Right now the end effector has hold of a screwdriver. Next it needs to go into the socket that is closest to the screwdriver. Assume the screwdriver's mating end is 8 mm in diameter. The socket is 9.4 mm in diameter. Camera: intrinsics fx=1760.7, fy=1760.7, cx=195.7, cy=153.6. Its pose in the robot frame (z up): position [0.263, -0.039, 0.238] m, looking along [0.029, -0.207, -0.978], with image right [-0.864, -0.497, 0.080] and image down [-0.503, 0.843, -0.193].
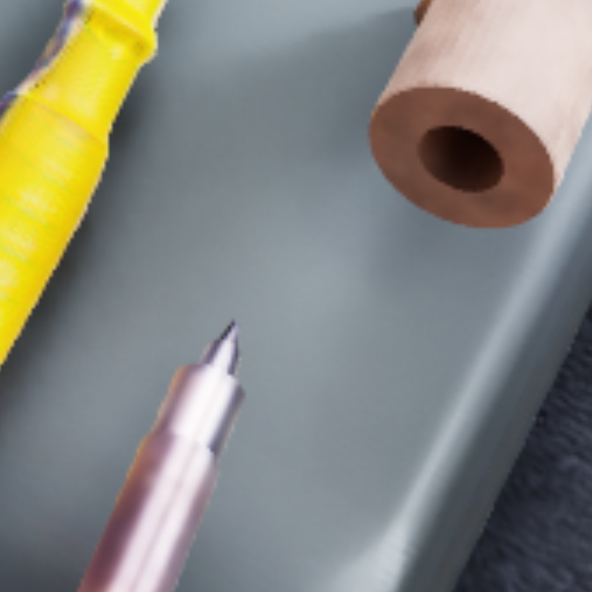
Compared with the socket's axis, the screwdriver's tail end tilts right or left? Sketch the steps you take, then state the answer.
Leading end at x=236, y=322
20 mm back along its center line: x=167, y=490
If it were straight, that would be at x=150, y=480
The difference has a component of 19.6 px right
At about 10.75 px/mm, that's 19.6 / 10.75 = 1.8 mm
Its tail end leans asin(1.8 / 20) = 5° that way, so its leading end points left
Answer: right

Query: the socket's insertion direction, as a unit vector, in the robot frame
[0.00, -0.90, -0.44]

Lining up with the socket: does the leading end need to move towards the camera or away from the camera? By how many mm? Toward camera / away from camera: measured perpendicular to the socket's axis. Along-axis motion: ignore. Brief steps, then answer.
Leading end at x=236, y=322, socket at x=460, y=159
Gap along the axis ≈ 26.5 mm
Pushed straight in, it lands at x=333, y=144
Its miss has a component of 44.0 px away from the camera
Scale that way ≈ 6.11 px/mm
Offset = 44.0 / 6.11 = 7.2 mm
Answer: towards, 7.2 mm

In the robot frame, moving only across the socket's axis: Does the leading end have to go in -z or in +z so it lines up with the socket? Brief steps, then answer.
Move right ≈ 12.8 mm, along [-1.00, -0.04, 0.08]
Move away from the camera ≈ -7.2 mm, along [-0.09, 0.43, -0.90]
z: 12.8 × 0.08 + -7.2 × -0.9 = 7.5 mm
Answer: +z

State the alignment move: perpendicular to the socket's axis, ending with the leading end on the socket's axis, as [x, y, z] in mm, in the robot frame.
[-12.1, -3.6, 7.5]

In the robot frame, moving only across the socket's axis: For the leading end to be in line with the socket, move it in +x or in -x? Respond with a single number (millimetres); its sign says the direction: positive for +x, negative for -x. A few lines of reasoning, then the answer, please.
Move right ≈ 12.8 mm, along [-1.00, -0.04, 0.08]
Move away from the camera ≈ -7.2 mm, along [-0.09, 0.43, -0.90]
x: 12.8 × -1.0 + -7.2 × -0.09 = -12.2 mm
Answer: -12.2

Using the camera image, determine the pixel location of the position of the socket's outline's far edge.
x=445, y=185

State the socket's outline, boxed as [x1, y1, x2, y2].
[417, 125, 503, 192]

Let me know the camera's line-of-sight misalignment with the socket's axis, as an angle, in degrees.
48 degrees
